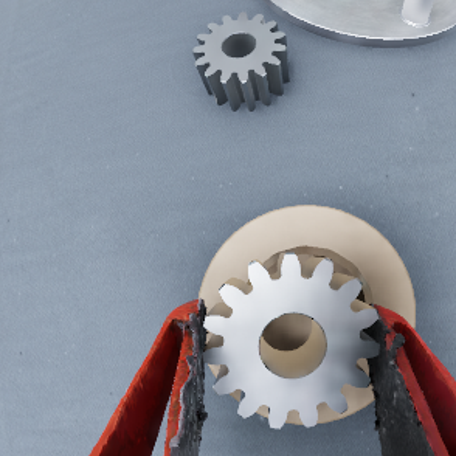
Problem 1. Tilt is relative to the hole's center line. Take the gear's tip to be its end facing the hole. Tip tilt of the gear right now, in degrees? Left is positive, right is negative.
+6°

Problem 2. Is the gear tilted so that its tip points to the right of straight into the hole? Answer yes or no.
no

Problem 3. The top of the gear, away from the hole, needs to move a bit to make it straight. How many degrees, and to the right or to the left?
6° to the left

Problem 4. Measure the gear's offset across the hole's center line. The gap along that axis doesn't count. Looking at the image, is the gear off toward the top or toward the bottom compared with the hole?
It's off toward the bottom of the image.

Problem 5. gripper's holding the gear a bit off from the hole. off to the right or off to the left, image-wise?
to the left

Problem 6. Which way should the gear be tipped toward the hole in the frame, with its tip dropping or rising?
dropping
